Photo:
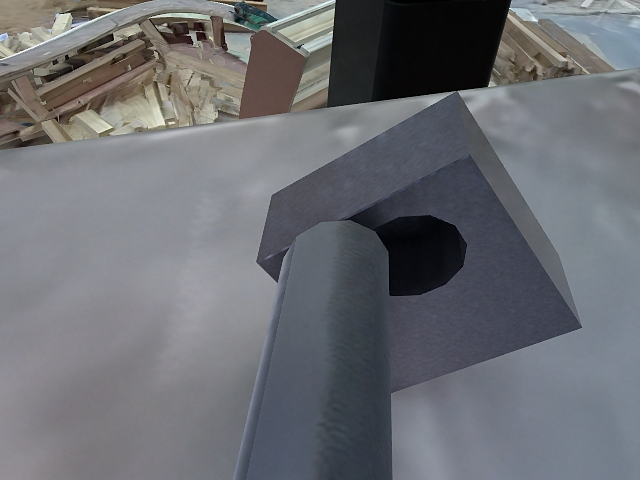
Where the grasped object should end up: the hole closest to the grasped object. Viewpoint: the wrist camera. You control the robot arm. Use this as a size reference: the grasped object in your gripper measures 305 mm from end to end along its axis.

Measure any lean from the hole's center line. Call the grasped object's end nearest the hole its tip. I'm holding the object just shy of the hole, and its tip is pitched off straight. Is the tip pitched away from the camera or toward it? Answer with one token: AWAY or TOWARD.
AWAY
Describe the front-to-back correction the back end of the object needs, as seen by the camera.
Leaning away from the camera
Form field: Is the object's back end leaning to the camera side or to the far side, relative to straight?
The back end leans 10° to the camera side.
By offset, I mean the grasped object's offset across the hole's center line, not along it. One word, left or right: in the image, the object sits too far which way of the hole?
left
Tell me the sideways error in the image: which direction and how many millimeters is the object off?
Left, 25.5 mm
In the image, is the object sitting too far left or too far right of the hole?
Left
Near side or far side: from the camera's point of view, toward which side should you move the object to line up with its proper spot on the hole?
Far side
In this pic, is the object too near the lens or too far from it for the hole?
Too near
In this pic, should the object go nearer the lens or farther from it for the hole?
Farther
